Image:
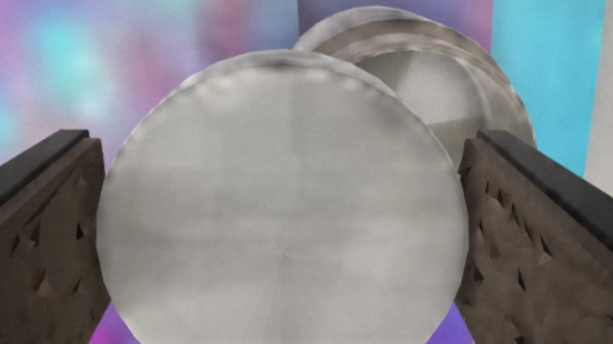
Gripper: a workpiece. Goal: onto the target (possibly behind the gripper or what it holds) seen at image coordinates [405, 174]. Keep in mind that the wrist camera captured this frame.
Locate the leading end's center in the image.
(282, 206)

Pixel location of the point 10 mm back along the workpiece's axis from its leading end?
(282, 234)

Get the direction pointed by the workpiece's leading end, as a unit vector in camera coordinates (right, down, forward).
[0.01, -0.29, 0.96]

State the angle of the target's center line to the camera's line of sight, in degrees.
23.4

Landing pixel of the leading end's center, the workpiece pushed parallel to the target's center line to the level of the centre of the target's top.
(284, 183)

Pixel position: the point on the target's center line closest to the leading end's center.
(416, 196)

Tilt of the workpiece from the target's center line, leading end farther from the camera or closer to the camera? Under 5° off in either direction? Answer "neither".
neither
